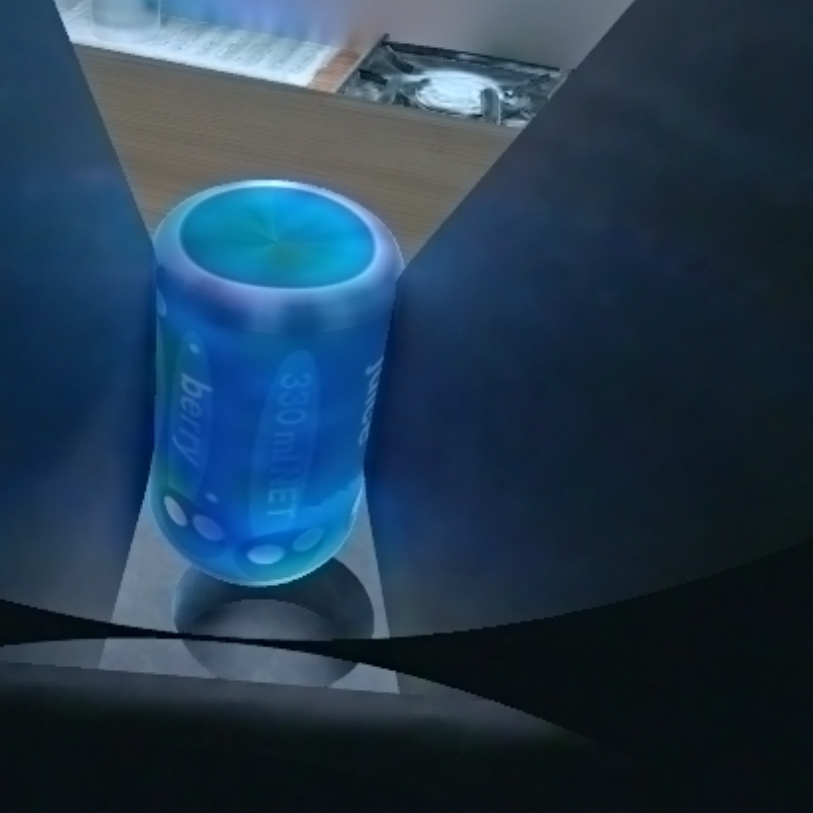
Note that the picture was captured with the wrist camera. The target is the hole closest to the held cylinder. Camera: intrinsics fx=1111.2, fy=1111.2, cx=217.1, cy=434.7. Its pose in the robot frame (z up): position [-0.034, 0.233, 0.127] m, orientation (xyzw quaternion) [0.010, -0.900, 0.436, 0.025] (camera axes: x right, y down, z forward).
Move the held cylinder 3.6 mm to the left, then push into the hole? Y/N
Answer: No. That move goes the wrong way. Tilt the held cylinder's tail end 5.4 deg further from the camera, pivoting on its lower end. Shift the held cylinder 3.6 mm to the right. Then slide it straight in.
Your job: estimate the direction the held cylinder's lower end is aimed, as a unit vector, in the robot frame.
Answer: [0.00, -0.09, -1.00]
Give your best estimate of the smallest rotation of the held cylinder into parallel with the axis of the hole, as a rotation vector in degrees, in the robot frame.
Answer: [5, 0, 0]
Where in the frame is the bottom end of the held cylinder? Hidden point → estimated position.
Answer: [252, 514]
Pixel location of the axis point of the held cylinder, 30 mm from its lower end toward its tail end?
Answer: [276, 283]
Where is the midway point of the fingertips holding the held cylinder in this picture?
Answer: [256, 349]
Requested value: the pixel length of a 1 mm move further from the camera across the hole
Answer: 6.5
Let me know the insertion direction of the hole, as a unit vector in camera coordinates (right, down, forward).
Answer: [-0.05, 0.78, 0.62]
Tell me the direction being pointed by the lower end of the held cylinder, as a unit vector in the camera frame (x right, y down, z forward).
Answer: [-0.05, 0.72, 0.69]
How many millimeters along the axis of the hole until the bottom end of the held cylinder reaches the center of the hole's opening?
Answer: 14.1 mm
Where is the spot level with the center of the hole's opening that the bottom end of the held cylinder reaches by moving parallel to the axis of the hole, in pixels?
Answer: [243, 606]
